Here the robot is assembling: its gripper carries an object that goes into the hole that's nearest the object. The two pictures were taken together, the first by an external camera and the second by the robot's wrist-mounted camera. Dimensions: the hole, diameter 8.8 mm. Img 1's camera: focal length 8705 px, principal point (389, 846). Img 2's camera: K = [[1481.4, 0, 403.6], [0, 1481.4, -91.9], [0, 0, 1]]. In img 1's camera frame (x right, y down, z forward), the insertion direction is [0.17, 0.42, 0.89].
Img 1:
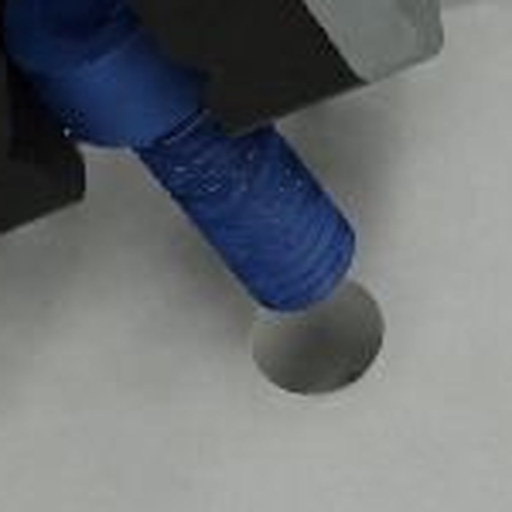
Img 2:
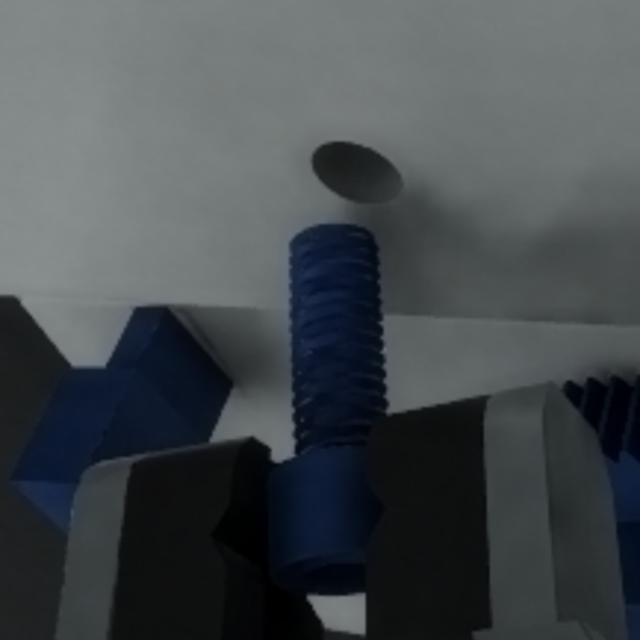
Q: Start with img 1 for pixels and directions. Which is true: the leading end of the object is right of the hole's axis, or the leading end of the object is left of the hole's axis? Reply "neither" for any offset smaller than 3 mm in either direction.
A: neither
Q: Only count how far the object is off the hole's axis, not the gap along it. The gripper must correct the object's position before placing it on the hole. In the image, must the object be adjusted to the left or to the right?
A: To the left
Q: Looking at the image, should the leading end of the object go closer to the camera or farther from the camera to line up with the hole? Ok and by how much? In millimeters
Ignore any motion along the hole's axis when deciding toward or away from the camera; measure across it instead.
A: 1.5 mm closer
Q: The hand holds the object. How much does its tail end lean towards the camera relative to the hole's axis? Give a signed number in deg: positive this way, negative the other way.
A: -18.5
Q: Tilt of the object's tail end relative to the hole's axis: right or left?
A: Left
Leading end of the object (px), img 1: (303, 263)
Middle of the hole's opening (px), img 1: (316, 333)
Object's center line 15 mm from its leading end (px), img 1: (191, 126)
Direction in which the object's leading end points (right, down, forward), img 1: [0.48, 0.55, 0.68]
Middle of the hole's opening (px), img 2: (356, 175)
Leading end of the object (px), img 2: (333, 243)
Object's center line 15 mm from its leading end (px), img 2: (342, 404)
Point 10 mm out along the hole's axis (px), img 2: (320, 261)
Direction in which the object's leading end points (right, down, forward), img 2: [-0.08, -0.78, 0.63]
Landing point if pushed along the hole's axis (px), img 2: (357, 185)
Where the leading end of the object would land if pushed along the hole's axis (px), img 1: (321, 311)
